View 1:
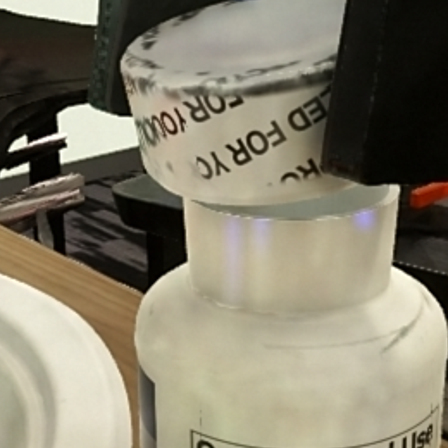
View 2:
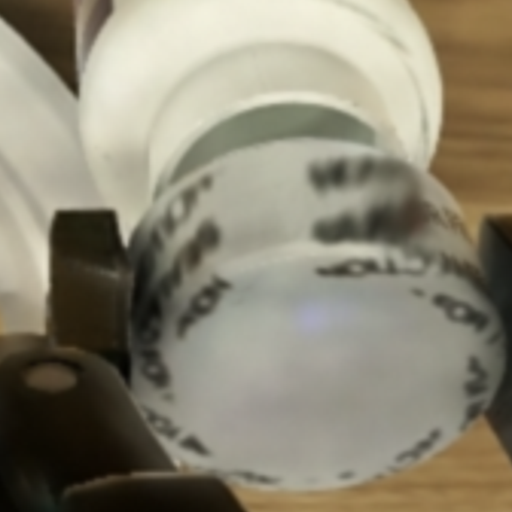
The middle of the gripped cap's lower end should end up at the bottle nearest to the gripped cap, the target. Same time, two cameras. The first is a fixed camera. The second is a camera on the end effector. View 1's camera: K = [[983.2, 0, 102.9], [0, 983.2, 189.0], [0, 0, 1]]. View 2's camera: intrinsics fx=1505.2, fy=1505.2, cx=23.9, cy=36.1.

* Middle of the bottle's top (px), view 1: [288, 185]
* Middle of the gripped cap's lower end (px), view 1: [278, 147]
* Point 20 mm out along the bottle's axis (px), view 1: [290, 48]
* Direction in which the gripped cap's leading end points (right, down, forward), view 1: [0.20, 0.89, 0.42]
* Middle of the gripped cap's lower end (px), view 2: [291, 257]
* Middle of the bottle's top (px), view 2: [285, 210]
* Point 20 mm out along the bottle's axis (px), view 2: [313, 316]
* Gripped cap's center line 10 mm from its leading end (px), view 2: [305, 325]
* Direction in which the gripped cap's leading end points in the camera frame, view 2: [-0.01, -0.62, 0.79]
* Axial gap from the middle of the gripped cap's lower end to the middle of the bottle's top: 6.1 mm
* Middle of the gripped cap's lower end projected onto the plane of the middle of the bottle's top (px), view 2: [283, 226]
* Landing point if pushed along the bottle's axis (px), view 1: [278, 188]
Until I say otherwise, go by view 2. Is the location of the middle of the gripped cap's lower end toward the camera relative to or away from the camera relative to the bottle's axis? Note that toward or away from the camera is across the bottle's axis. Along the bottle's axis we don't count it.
Away
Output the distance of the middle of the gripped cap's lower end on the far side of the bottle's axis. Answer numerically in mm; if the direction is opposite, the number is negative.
2.1
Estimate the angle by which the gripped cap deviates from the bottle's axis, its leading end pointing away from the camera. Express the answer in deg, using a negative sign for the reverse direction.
-12
